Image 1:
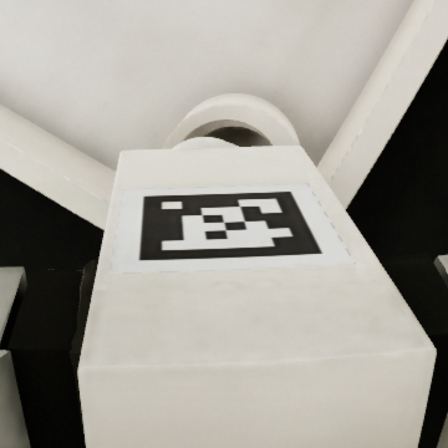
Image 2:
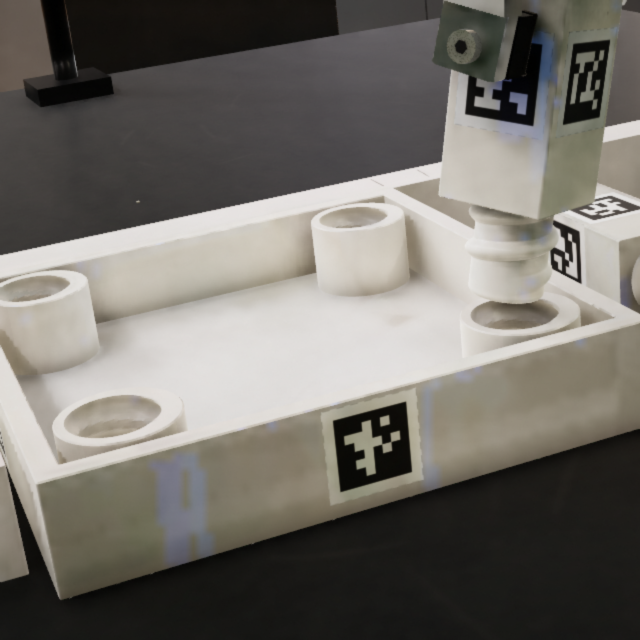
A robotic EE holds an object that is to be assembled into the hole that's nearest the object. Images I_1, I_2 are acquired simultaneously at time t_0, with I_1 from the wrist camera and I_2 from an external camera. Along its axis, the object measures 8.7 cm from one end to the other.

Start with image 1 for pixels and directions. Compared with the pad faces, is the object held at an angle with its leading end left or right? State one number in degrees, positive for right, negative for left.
-1
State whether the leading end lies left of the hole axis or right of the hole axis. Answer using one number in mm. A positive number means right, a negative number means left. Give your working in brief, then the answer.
Leading end at (203, 182), hole at (227, 174)
Gap along the axis ≈ 7.1 mm
Pushed straight in, it lands at (206, 175)
Its miss has a component of 20.7 px left
Scale that way ≈ 4.65 px/mm
Offset = 20.7 / 4.65 = 4.5 mm
Answer: -4.5
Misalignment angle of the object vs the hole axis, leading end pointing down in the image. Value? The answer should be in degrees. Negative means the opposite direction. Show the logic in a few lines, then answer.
Leading end at (203, 182)
50 mm back along its center line: (224, 301)
If it were straight, that would be at (171, 263)
The difference has a component of 37.7 px down in the image
At about 6.82 px/mm, that's 37.7 / 6.82 = 5.5 mm
Its tail end leans asin(5.5 / 50) = 6° that way, so its leading end points up in the image
Answer: -6
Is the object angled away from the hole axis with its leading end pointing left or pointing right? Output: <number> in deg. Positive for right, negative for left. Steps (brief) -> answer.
Leading end at (203, 182)
50 mm back along its center line: (224, 301)
If it were straight, that would be at (171, 263)
The difference has a component of 53.7 px right
At about 7.33 px/mm, that's 53.7 / 7.33 = 7.3 mm
Its tail end leans asin(7.3 / 50) = 8° that way, so its leading end points left
Answer: -8
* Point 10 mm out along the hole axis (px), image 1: (224, 184)
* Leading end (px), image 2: (505, 293)
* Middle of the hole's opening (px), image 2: (514, 312)
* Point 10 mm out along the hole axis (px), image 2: (512, 277)
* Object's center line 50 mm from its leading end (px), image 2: (528, 106)
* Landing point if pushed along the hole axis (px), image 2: (506, 318)
